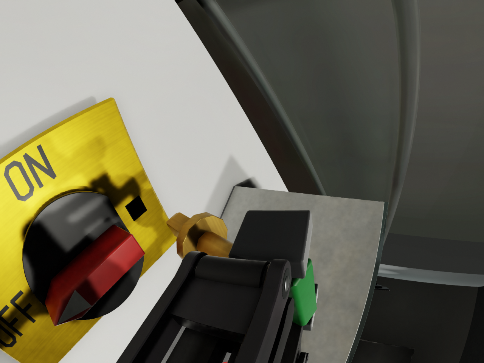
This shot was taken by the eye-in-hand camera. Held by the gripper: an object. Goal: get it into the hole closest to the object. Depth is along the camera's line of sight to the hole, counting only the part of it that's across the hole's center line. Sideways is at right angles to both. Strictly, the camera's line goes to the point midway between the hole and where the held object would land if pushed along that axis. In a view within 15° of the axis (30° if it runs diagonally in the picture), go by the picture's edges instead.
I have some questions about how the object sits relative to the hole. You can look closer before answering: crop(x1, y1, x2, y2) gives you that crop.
crop(90, 120, 250, 280)
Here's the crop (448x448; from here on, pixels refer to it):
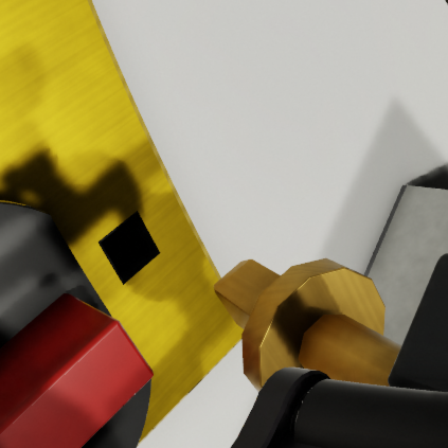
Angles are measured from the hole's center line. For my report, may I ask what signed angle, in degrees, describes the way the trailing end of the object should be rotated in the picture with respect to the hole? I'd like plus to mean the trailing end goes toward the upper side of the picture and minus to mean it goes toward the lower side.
+10°
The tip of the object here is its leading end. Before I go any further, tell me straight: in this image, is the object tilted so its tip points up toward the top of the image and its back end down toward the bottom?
Yes
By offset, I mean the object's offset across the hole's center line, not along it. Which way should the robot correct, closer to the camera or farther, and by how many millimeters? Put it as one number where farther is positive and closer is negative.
-2 mm
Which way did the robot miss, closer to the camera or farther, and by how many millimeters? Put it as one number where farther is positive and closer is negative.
+2 mm
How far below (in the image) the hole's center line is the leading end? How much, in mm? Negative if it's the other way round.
1
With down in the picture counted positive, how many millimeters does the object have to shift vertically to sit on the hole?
-1 mm
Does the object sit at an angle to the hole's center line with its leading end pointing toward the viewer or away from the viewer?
Away
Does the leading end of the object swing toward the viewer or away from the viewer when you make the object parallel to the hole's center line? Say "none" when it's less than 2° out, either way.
Toward
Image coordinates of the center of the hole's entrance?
(130, 247)
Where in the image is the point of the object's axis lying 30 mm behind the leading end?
(339, 353)
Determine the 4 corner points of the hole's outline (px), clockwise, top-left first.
(101, 242), (136, 214), (157, 252), (123, 281)
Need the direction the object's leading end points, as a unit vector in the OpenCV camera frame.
[-0.72, -0.20, 0.67]
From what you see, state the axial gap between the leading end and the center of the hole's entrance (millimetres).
36 mm
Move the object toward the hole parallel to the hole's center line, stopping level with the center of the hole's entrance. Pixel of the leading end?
(135, 252)
